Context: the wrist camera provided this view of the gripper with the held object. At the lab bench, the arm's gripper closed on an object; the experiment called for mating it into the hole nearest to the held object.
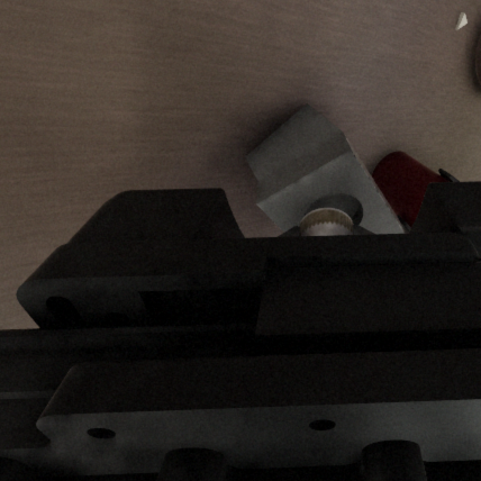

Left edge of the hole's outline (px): [304, 225]
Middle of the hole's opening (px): [333, 217]
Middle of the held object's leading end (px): [326, 228]
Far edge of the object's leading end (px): [330, 247]
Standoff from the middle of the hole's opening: 9.3 mm
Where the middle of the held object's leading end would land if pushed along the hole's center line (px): [323, 215]

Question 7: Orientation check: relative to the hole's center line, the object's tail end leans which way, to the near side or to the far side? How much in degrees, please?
Near side, 2°

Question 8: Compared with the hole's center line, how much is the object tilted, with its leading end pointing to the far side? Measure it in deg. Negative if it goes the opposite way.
+2

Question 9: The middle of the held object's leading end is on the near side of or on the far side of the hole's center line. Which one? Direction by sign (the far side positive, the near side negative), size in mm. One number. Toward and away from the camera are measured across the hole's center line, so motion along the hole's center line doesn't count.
-3.5

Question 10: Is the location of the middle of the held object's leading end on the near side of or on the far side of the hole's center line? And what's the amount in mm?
Near side, 3.5 mm
